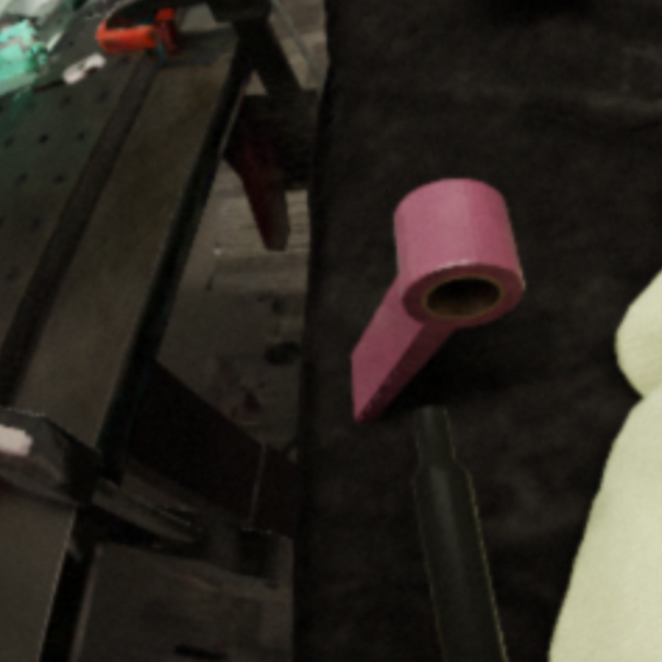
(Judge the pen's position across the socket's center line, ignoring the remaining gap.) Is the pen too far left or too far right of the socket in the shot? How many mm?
Left, 9.4 mm
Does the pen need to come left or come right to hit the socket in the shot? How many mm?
Right, 9.4 mm
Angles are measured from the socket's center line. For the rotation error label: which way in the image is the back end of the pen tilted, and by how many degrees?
Right, 2°
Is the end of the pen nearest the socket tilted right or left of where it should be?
left
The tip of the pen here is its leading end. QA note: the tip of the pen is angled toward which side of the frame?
Left
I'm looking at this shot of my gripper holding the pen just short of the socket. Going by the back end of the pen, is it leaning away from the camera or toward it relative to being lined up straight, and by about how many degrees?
Away from the camera, 12°
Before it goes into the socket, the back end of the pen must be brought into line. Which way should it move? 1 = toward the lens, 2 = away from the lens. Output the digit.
1
